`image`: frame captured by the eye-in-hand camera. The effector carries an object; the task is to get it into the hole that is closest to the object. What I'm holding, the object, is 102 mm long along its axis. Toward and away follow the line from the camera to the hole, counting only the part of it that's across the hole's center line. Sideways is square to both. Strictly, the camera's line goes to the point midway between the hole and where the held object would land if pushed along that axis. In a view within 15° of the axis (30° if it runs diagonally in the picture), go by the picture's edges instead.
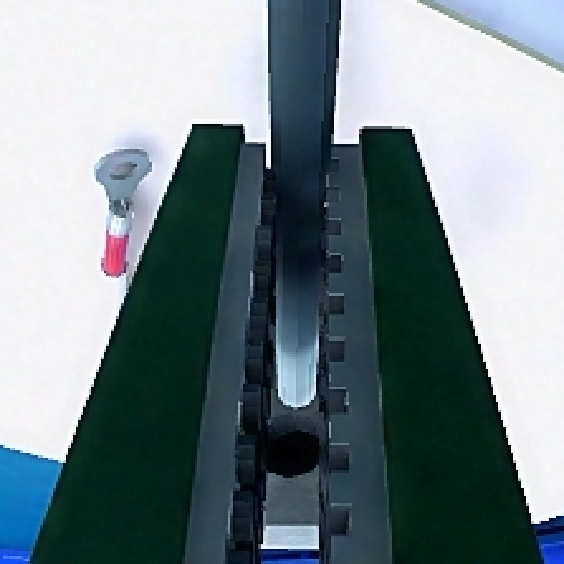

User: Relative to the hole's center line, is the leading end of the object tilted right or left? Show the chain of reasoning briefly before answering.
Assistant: Leading end at (296, 392)
50 mm back along its center line: (300, 195)
If it were straight, that would be at (233, 201)
The difference has a component of 64.9 px right
At about 10.75 px/mm, that's 64.9 / 10.75 = 6.0 mm
Its back end leans asin(6.0 / 50) = 7° that way, so its leading end points left
Answer: left

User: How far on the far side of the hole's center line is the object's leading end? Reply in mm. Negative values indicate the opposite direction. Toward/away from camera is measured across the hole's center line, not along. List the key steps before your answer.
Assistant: Leading end at (296, 392), hole at (290, 444)
Gap along the axis ≈ 14.8 mm
Pushed straight in, it lands at (307, 424)
Its miss has a component of 13.6 px away from the camera
Scale that way ≈ 5.72 px/mm
Offset = 13.6 / 5.72 = 2.4 mm
Answer: 2.4

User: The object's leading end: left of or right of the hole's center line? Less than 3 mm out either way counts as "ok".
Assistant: right
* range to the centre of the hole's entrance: 13.1 cm
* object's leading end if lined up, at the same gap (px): (277, 415)
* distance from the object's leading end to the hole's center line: 4.5 mm
